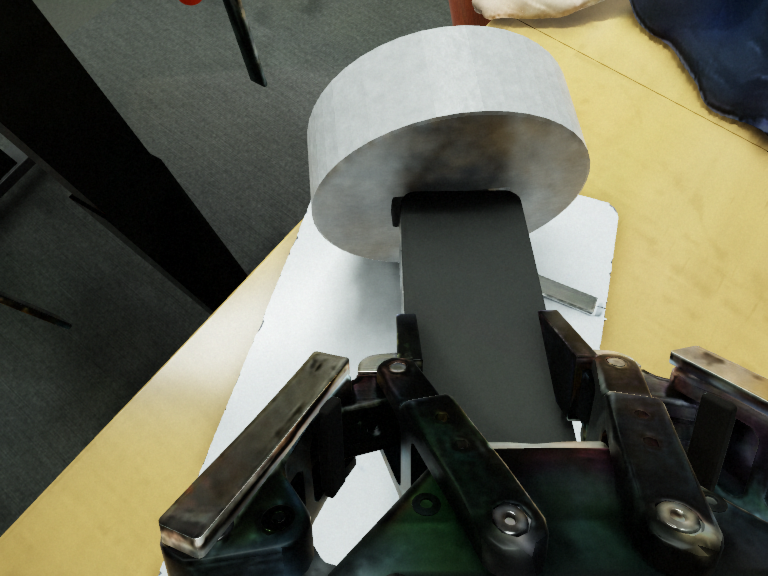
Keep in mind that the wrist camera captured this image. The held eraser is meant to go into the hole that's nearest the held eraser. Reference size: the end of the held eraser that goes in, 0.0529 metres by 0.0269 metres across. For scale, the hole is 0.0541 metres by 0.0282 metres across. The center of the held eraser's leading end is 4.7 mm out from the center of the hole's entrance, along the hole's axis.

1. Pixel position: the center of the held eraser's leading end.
(455, 209)
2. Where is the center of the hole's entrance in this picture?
(447, 208)
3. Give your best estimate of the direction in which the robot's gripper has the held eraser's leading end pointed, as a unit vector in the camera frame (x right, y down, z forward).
[-0.01, -0.85, 0.53]
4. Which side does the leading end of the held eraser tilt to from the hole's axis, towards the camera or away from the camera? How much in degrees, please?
Away, 13 deg
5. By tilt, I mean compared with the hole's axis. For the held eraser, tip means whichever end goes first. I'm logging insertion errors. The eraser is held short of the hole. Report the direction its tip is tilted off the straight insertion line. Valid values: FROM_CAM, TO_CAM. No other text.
FROM_CAM
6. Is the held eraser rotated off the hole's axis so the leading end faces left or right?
Right
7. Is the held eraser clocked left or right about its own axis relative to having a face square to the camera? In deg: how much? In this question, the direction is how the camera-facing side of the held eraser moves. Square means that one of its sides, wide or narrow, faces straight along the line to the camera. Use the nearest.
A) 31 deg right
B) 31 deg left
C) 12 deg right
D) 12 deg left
C
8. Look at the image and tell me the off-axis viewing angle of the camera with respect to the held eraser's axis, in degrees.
49 deg
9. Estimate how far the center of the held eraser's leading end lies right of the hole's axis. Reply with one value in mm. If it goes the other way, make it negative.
3.6
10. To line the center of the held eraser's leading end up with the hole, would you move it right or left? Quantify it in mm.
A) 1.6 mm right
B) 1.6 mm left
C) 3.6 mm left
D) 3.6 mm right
C
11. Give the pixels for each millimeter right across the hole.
2.1
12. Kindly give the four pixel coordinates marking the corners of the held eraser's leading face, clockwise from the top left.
(405, 190), (513, 188), (500, 227), (404, 228)
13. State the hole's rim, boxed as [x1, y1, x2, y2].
[390, 186, 511, 227]
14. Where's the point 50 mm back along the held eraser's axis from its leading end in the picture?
(467, 304)
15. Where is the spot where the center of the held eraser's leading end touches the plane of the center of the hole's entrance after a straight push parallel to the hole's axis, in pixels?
(454, 200)
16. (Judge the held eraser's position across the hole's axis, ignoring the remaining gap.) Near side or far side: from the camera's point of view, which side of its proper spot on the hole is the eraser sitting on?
Near side
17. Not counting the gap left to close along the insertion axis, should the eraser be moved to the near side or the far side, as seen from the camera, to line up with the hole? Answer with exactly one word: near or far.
far
